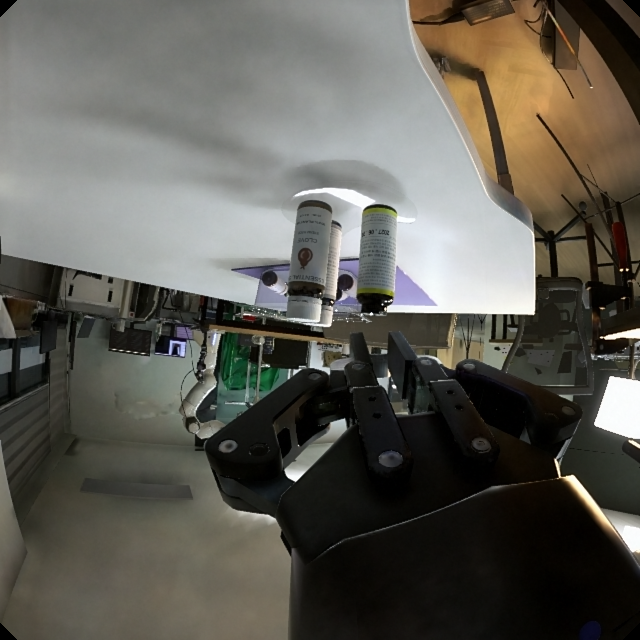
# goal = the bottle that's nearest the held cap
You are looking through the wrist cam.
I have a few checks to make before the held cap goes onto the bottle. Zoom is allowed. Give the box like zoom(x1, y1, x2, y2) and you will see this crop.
zoom(310, 300, 410, 400)
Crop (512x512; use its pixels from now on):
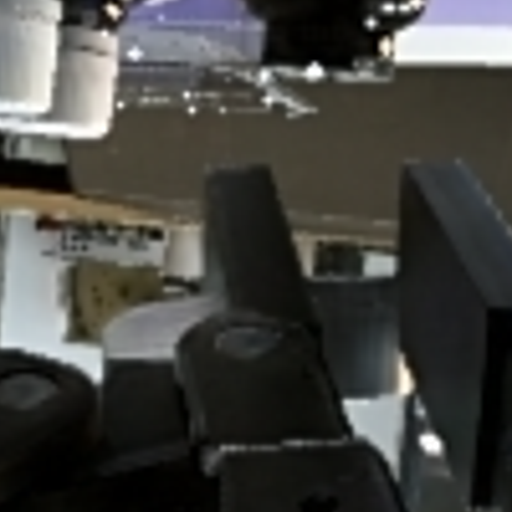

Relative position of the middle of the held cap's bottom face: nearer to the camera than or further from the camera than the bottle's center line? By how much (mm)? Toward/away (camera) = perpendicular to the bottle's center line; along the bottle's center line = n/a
Can't tell exactly from this view: probably between 16.0 mm nearer and 6.0 mm further. I'd look again from closer, or from another side.

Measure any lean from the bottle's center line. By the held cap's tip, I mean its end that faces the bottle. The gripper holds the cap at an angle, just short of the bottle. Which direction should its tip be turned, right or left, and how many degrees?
Right, 7 degrees

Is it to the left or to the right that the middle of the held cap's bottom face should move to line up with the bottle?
left
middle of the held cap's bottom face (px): (321, 277)
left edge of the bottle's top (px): (259, 66)
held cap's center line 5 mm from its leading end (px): (322, 320)
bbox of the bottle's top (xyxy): [260, 62, 391, 81]
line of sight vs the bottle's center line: 83°
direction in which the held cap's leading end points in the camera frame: [-0.02, -0.99, 0.10]
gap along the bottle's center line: 24.6 mm
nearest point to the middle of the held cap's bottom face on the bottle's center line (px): (308, 275)
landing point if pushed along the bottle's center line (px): (339, 67)
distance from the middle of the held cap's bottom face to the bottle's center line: 5.7 mm
